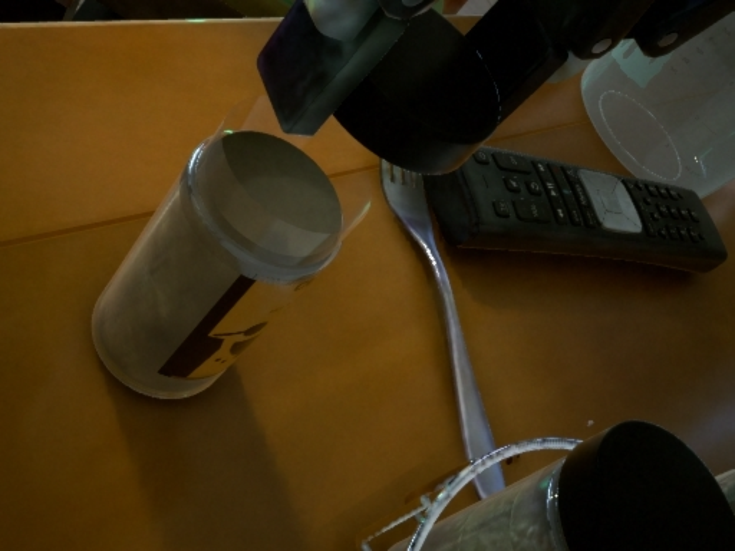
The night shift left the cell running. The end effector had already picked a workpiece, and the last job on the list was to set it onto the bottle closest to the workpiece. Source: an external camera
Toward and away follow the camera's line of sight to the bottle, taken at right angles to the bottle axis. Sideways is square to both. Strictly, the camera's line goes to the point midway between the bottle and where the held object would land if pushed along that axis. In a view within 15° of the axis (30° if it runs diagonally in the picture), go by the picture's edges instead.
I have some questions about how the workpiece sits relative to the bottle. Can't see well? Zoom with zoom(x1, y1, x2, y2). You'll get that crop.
zoom(140, 0, 540, 400)
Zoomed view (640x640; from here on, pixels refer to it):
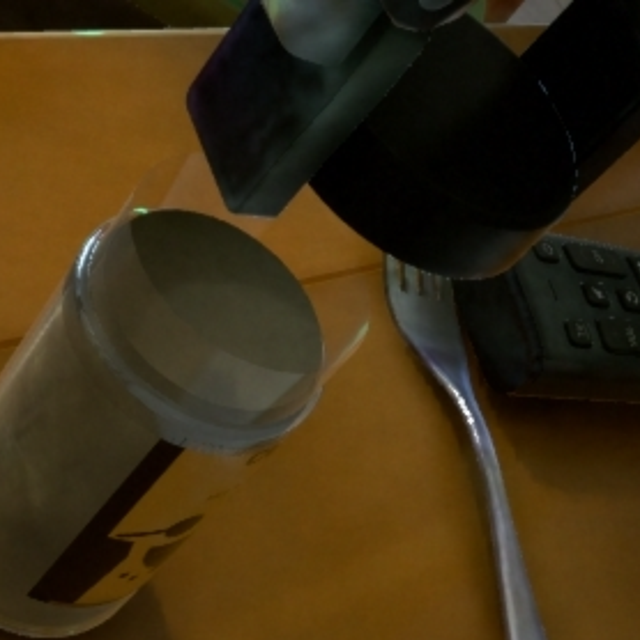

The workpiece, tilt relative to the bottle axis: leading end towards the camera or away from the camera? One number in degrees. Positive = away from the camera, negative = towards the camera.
0

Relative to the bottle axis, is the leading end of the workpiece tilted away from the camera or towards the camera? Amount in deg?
0°

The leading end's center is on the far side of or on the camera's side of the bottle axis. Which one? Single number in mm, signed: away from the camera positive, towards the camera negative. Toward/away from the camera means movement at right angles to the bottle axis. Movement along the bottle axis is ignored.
15.9

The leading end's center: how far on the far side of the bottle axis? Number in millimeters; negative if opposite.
15.9
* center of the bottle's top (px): [217, 306]
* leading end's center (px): [404, 152]

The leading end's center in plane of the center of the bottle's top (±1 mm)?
no
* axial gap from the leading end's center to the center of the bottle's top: 32.0 mm
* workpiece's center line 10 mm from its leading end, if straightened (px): [444, 105]
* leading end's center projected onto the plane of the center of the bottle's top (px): [293, 282]
